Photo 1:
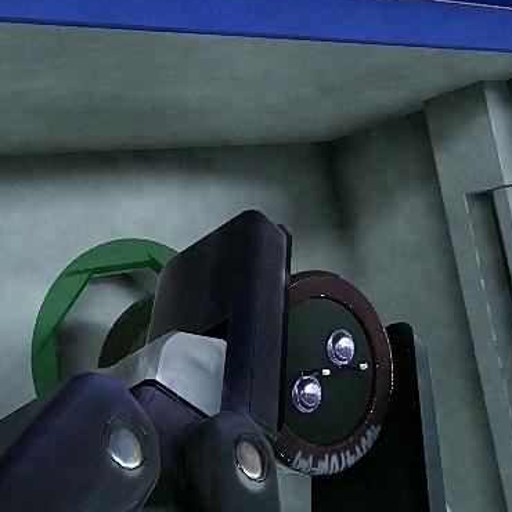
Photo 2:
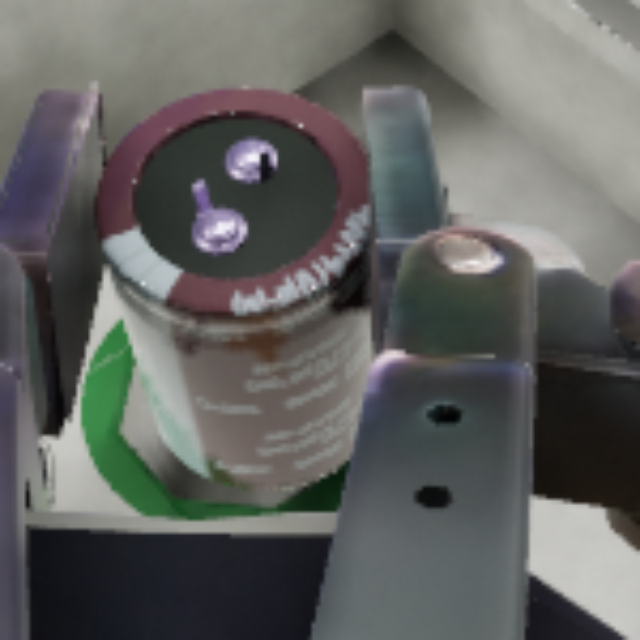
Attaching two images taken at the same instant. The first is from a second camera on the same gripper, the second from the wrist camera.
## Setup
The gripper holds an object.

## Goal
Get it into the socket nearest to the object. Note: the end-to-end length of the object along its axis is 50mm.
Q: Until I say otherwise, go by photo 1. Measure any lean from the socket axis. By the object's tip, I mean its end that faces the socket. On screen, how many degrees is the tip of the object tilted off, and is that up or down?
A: 2°, up
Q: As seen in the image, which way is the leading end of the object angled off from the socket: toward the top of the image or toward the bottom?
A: top
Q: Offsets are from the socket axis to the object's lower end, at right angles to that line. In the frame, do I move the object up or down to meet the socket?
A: up
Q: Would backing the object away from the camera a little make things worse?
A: Yes
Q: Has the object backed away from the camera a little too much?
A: Yes
